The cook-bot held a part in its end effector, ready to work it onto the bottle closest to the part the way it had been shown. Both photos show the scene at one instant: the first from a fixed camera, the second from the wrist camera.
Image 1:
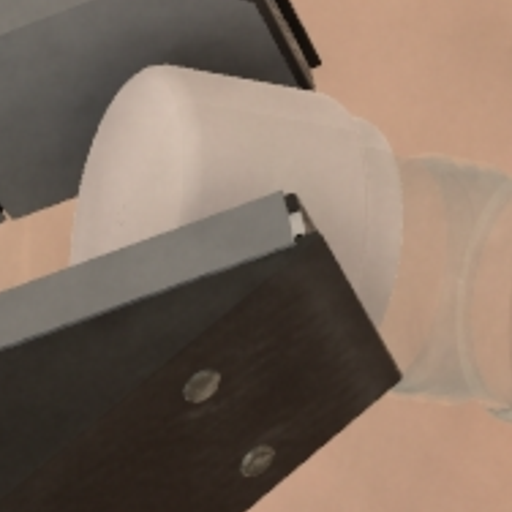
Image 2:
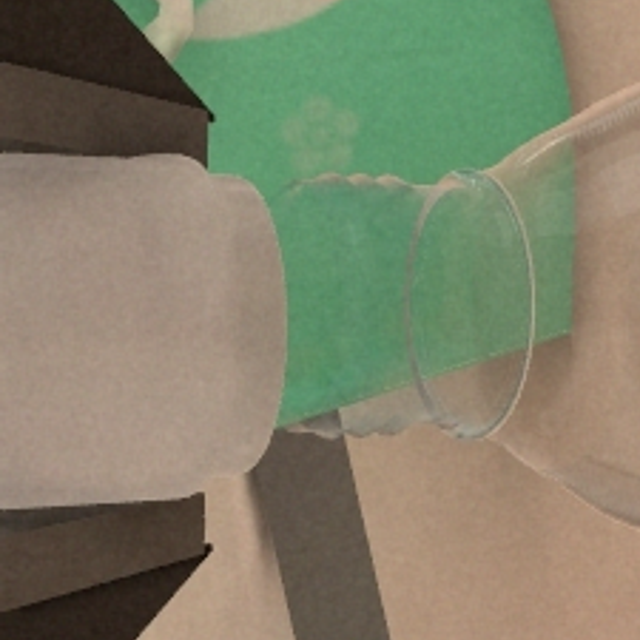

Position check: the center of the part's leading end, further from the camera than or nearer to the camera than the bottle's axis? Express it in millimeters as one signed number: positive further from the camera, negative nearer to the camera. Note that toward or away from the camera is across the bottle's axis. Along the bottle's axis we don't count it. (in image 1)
1.5
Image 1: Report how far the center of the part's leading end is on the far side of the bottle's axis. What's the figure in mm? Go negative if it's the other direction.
1.5
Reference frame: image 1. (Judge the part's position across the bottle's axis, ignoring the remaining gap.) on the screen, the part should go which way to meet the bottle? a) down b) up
a
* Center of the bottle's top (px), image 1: (402, 273)
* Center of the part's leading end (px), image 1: (335, 252)
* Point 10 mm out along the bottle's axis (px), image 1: (320, 260)
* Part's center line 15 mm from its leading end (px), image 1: (207, 230)
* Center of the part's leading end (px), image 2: (236, 325)
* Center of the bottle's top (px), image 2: (313, 305)
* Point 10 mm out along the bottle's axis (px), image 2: (209, 306)
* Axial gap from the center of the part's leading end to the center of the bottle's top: 7.6 mm
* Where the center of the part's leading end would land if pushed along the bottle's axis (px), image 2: (315, 323)
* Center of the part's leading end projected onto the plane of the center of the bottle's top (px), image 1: (397, 262)
